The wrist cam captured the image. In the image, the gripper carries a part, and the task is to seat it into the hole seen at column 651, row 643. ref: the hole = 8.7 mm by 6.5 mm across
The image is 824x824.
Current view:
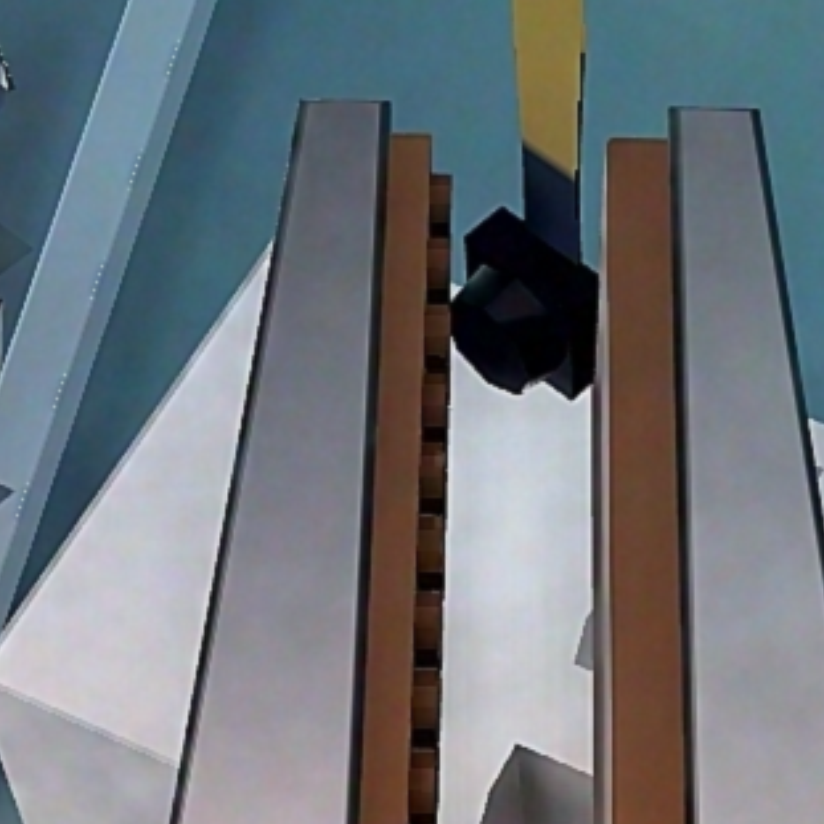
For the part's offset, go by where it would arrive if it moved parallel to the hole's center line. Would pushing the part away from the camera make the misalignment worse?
No
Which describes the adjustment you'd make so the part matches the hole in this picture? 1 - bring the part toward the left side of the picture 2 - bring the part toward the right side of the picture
2
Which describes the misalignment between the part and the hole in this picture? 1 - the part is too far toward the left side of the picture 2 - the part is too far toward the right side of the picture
1
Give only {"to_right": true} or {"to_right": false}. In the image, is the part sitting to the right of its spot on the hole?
{"to_right": false}
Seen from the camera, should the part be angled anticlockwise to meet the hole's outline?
Yes
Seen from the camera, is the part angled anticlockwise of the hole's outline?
No
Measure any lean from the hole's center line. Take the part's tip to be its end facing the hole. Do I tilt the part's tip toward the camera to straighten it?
No.
